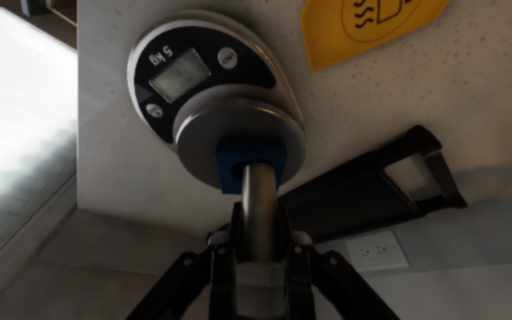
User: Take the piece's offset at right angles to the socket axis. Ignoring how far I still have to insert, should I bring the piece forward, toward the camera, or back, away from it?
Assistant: I should bring it back.
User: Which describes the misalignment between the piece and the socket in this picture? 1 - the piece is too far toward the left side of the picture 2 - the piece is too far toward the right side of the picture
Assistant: 2
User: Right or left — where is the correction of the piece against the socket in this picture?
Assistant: Left
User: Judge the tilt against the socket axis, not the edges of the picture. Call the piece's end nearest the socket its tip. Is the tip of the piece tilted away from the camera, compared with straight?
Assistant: No
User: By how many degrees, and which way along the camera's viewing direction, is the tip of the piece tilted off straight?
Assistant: 2° toward the camera
